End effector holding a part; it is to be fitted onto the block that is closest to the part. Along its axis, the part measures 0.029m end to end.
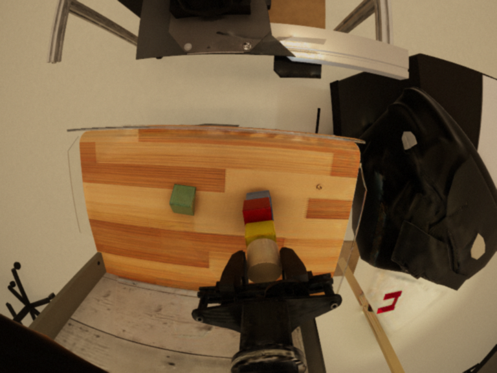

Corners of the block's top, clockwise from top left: (244, 237), (275, 232), (278, 258), (249, 262)
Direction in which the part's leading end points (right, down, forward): [0.00, -0.49, 0.87]
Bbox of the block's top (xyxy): [244, 232, 278, 262]
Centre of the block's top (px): (262, 248)

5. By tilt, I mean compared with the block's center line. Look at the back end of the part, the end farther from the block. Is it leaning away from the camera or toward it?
Away
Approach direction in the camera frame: [0.01, -0.29, 0.96]
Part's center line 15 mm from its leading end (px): (263, 261)
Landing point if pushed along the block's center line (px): (262, 245)
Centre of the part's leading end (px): (262, 249)
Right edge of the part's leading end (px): (278, 248)
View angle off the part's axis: 45 degrees
